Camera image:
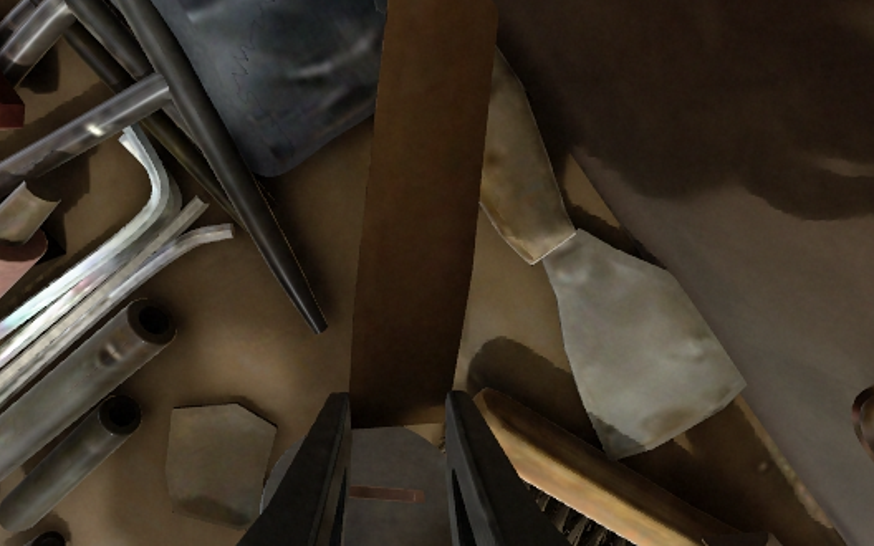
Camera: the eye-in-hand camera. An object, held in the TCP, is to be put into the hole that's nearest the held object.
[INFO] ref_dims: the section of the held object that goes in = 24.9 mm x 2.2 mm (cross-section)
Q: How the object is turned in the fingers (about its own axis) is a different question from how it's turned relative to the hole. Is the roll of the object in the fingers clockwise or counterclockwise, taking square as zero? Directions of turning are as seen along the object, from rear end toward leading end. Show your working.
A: Across its leading end, its midline runs from x=346, y=427 to x=445, y=423
Square in the fingers, that would run from x=347, y=422 to x=446, y=428
So it's rolled about 6° counterclockwise
=> counterclockwise
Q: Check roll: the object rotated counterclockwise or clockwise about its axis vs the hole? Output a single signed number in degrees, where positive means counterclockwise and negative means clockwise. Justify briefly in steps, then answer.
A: Across its leading end, its midline runs from x=346, y=427 to x=445, y=423
Matched to the hole, that would run from x=347, y=422 to x=446, y=428
So it's rolled about 6° counterclockwise
=> +6
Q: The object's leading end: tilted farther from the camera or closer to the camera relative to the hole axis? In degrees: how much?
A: farther, 15°
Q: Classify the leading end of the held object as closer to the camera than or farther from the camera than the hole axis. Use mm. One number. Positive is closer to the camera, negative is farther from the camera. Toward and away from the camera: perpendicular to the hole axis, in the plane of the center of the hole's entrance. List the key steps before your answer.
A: Leading end at x=396, y=425, hole at x=366, y=492
Gap along the axis ≈ 24.5 mm
Pushed straight in, it lands at x=389, y=504
Its miss has a component of 9.0 px closer to the camera
Scale that way ≈ 3.46 px/mm
Offset = 9.0 / 3.46 = 2.6 mm
=> +2.6
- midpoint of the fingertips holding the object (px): x=398, y=406
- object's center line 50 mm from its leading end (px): x=414, y=259
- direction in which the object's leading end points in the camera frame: [-0.04, 0.88, 0.47]
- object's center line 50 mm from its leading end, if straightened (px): x=413, y=232
